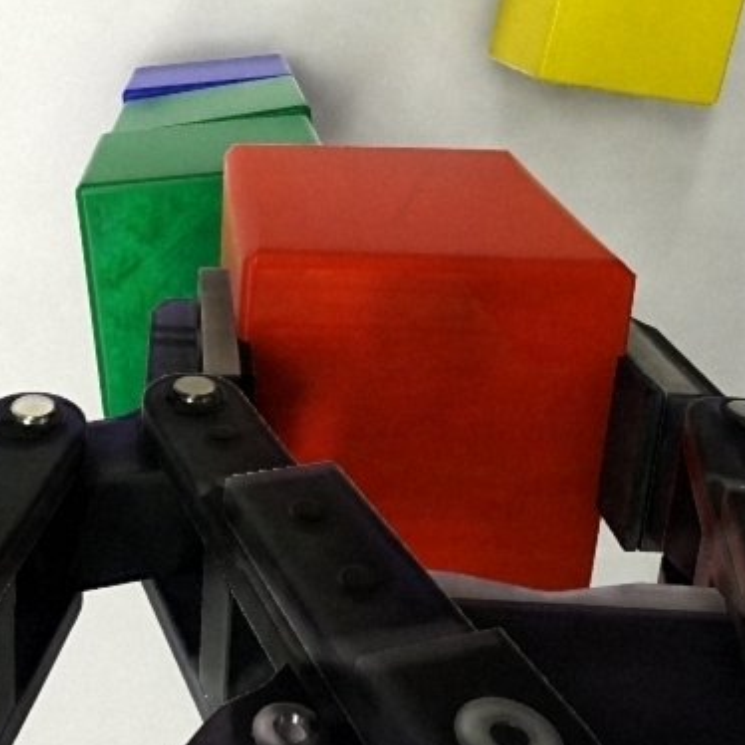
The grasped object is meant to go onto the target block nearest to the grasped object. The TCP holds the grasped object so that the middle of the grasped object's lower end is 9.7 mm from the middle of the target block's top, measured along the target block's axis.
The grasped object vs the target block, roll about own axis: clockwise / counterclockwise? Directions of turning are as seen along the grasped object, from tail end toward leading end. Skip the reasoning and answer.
clockwise

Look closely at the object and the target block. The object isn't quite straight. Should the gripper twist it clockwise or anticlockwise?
anticlockwise

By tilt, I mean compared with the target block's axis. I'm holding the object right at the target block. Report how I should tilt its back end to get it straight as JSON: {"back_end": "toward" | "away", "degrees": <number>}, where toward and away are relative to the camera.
{"back_end": "toward", "degrees": 4.5}

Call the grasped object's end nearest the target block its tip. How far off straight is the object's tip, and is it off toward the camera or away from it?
4.5°, toward the camera

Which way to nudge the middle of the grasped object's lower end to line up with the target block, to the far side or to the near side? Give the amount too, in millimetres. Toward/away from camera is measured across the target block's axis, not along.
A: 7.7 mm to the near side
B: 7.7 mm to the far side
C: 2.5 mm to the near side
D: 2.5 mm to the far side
D

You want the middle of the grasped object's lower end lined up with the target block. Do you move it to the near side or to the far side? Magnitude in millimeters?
far side, 2.5 mm

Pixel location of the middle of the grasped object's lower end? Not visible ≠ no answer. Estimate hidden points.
[359, 276]

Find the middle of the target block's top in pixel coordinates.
[215, 299]

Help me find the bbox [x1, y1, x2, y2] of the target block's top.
[74, 161, 354, 428]

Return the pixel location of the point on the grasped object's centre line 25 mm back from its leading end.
[386, 342]

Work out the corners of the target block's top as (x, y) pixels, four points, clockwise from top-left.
[74, 185], [335, 161], [354, 411], [104, 428]

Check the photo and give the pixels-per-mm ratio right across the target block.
5.2

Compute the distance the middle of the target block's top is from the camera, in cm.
20.3 cm

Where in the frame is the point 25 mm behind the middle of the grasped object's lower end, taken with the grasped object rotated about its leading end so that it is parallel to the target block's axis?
[383, 331]

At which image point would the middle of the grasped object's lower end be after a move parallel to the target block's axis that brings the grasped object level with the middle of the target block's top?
[351, 259]
